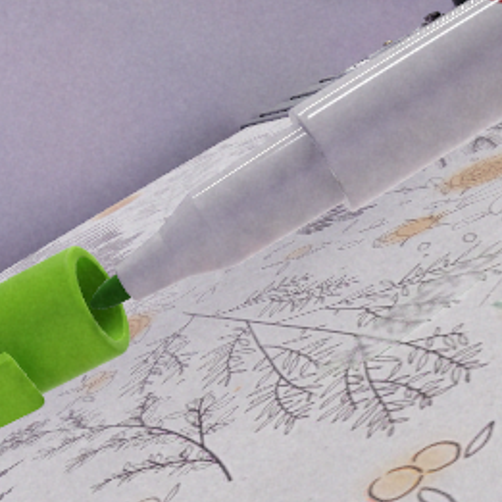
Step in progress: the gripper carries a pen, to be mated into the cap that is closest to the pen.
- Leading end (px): (90, 306)
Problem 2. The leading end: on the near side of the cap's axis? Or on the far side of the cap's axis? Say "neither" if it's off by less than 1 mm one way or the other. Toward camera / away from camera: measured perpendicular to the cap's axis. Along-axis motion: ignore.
Near side
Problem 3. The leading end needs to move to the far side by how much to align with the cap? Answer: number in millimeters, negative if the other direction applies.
+5.3
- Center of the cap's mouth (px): (100, 298)
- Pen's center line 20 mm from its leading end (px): (285, 183)
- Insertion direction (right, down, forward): [-0.84, 0.39, 0.38]
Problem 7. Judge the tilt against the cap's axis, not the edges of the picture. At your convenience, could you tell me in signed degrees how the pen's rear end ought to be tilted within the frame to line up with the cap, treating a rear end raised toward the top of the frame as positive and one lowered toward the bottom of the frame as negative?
-6°
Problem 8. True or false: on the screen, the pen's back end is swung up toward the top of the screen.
True
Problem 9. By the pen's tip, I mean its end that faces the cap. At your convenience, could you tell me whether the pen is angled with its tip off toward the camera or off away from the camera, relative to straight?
Toward
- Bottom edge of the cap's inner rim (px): (120, 339)
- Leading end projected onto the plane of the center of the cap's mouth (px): (84, 309)
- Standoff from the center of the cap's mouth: 0.6 mm
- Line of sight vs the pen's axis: 80°
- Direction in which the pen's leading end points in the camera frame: [-0.83, 0.51, 0.23]
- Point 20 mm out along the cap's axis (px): (294, 203)
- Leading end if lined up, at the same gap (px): (106, 295)
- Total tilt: 11°
